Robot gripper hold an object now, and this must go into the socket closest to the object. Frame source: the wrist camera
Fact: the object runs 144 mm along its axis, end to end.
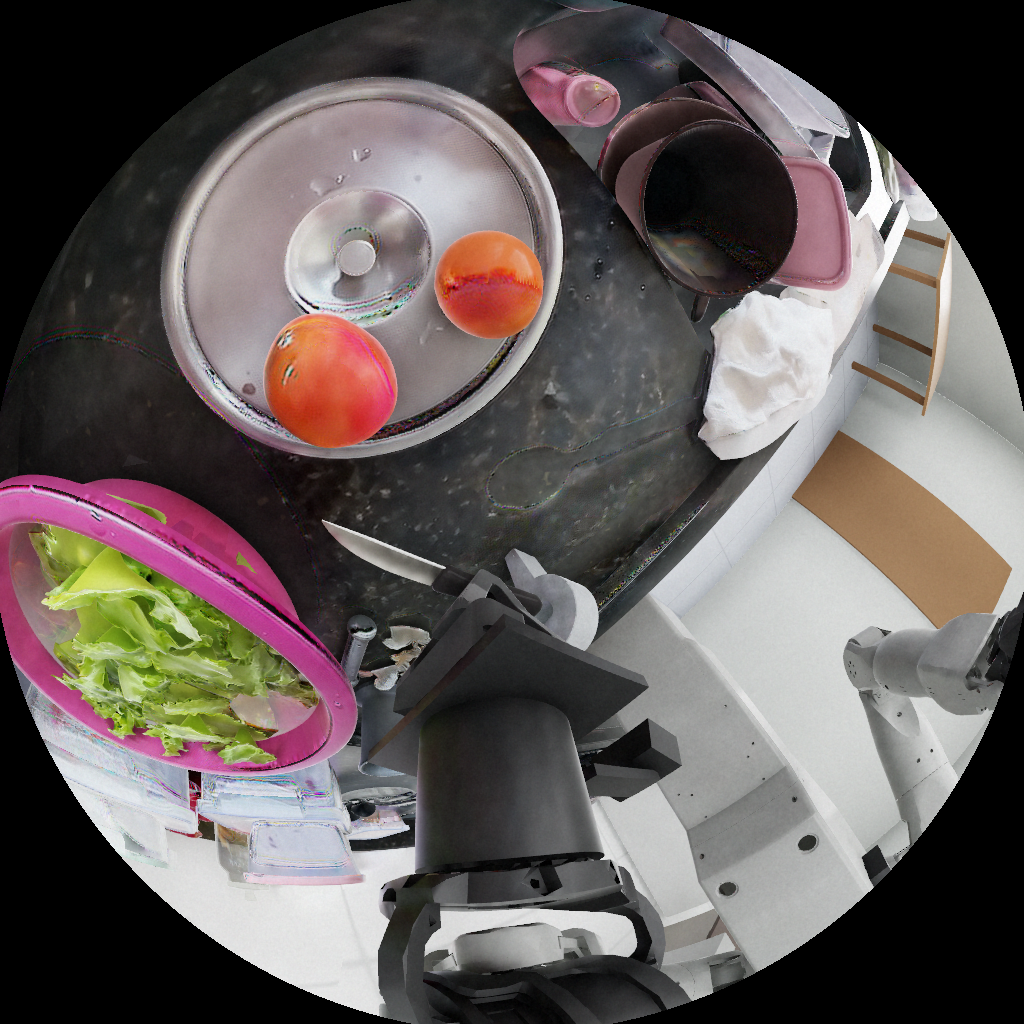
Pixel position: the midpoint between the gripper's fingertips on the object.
(482, 587)
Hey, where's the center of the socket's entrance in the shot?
(540, 615)
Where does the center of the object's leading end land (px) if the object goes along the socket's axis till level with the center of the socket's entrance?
(542, 611)
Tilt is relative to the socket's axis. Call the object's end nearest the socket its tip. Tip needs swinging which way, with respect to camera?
Away from the camera.
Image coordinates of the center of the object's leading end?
(537, 610)
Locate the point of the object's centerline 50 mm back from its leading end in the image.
(476, 590)
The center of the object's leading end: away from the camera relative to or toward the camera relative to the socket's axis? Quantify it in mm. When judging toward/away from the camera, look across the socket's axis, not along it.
Toward, 0.6 mm
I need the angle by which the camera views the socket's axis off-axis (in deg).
43 degrees
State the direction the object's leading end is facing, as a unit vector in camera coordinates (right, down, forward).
[0.74, 0.39, 0.54]
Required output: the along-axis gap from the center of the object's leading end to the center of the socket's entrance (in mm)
5.4 mm
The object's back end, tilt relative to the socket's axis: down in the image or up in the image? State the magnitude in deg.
Up, 1 degree
